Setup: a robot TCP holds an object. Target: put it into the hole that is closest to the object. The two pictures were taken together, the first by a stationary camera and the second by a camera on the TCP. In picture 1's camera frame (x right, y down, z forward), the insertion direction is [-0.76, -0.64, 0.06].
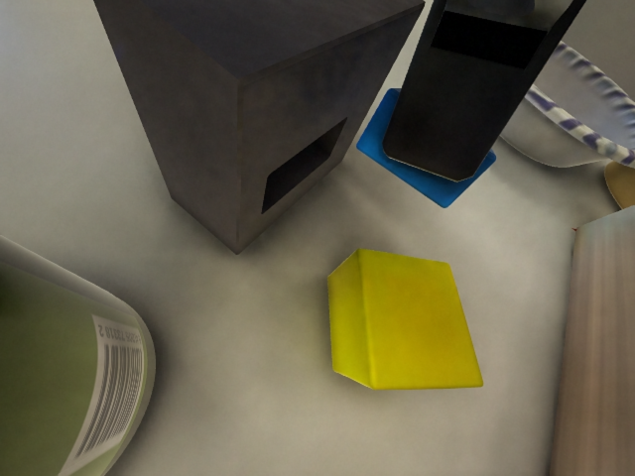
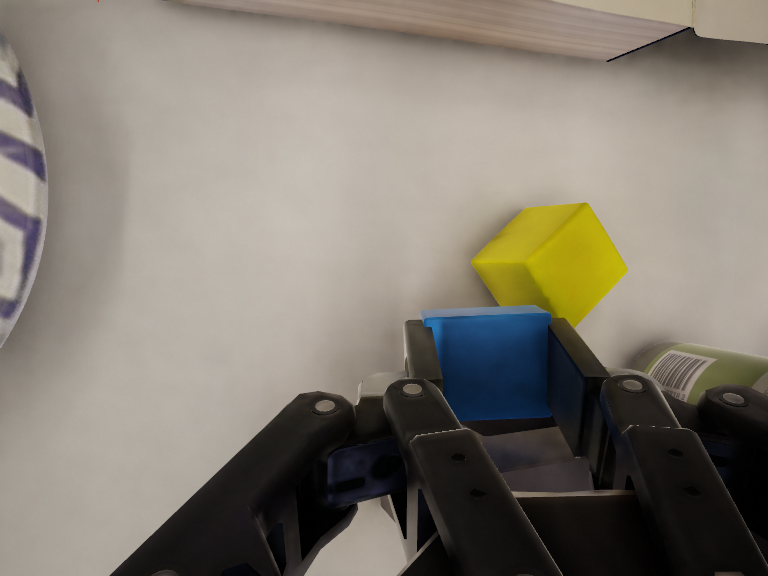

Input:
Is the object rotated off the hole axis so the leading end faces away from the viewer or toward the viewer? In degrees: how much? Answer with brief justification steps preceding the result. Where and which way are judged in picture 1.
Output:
If it were straight, the object would be seen about 81° from end-on
It's seen about 81° from end-on
Its rear end leans 81 - 81 = 0°
So: 0°
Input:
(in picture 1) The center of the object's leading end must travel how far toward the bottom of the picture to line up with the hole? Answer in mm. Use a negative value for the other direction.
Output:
26.0
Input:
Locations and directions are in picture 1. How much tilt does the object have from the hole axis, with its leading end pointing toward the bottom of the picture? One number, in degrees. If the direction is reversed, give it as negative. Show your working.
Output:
Leading end at x=385, y=113
10 mm back along its center line: x=412, y=132
If it were straight, that would be at x=411, y=134
The difference has a component of 2.4 px toward the top of the picture
At about 3.76 px/mm, that's 2.4 / 3.76 = 0.6 mm
Its rear end leans asin(0.6 / 10) = 3° that way, so its leading end points toward the bottom of the picture
So: 3
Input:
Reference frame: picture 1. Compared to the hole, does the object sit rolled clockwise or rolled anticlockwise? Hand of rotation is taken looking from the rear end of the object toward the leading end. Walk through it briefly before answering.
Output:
Across its leading end, its midline runs from x=370, y=138 to x=401, y=86
Matched to the hole, that would run from x=373, y=135 to x=399, y=88
So it's rolled about 19° clockwise
So: Clockwise
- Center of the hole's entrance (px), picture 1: x=305, y=164
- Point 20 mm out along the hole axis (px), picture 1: x=354, y=204
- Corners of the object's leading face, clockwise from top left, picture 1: x=388, y=86, x=410, y=86, x=383, y=130, x=353, y=148
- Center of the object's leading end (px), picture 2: x=484, y=411
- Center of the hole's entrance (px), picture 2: x=521, y=421
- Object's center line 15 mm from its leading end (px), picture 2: x=483, y=361
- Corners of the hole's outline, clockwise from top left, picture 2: x=455, y=420, x=553, y=407, x=589, y=421, x=484, y=436
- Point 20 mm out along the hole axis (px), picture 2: x=520, y=360
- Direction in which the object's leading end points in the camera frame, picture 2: [0.04, 0.99, 0.12]
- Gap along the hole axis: 9.4 mm
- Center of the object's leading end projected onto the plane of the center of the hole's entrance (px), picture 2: x=485, y=443
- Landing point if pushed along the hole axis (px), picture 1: x=361, y=95
